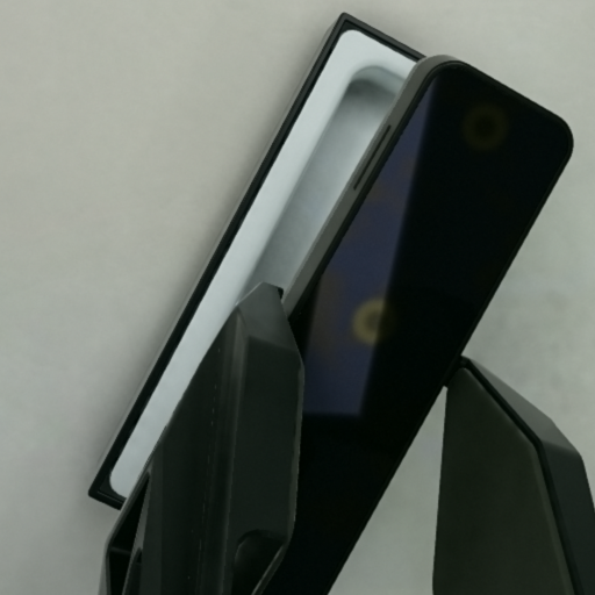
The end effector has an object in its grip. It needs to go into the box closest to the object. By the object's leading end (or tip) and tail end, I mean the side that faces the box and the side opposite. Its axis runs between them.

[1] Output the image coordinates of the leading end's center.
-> (357, 304)

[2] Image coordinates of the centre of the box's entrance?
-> (327, 286)

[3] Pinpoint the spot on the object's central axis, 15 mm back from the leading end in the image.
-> (373, 342)

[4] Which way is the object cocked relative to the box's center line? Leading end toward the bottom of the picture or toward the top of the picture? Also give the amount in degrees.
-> Up, 15°

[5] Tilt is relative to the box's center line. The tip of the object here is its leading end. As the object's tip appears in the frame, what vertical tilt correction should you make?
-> Tip tilted down

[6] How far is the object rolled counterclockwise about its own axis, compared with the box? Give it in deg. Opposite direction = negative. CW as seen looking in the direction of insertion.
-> 0
